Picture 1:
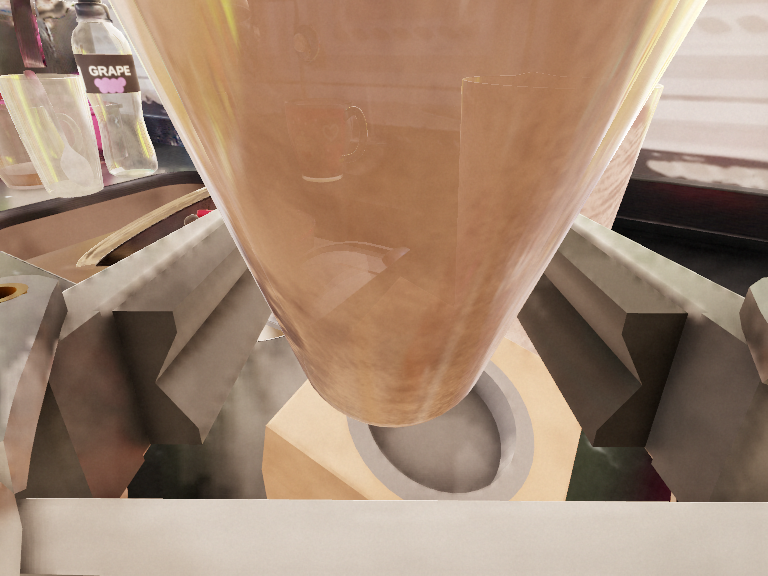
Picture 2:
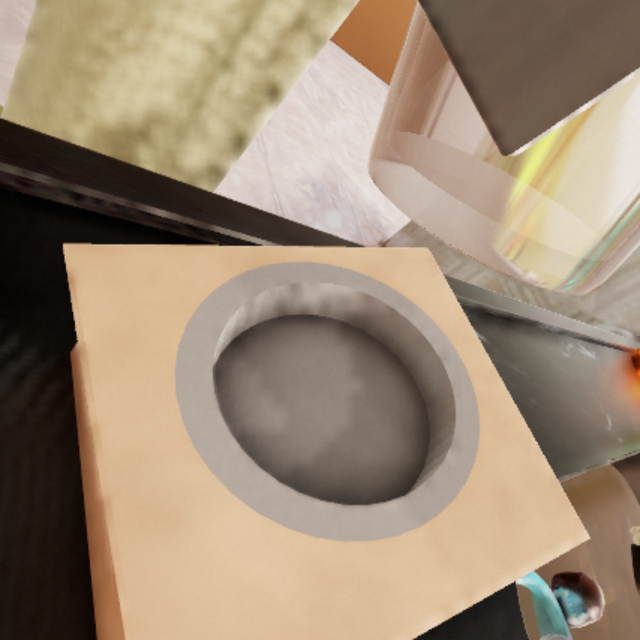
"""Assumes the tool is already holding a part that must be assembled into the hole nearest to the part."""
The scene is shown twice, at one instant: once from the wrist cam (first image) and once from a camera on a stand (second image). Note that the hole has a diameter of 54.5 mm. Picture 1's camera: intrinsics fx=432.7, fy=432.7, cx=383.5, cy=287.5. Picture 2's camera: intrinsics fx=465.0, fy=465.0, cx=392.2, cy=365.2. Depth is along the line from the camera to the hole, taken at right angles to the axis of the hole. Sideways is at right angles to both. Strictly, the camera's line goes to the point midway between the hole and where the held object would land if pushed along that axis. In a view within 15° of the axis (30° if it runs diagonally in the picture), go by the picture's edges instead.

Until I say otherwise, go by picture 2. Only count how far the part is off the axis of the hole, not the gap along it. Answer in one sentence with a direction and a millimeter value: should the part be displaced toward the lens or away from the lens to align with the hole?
It should be displaced 25.9 mm toward the lens.

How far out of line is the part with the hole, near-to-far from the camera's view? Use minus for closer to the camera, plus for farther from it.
+25.9 mm

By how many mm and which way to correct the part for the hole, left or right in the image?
4.2 mm left

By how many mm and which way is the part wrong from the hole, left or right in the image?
4.2 mm right

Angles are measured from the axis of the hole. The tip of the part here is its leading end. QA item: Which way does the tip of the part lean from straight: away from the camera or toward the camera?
The tip leans 15° toward the camera.

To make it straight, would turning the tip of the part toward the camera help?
No
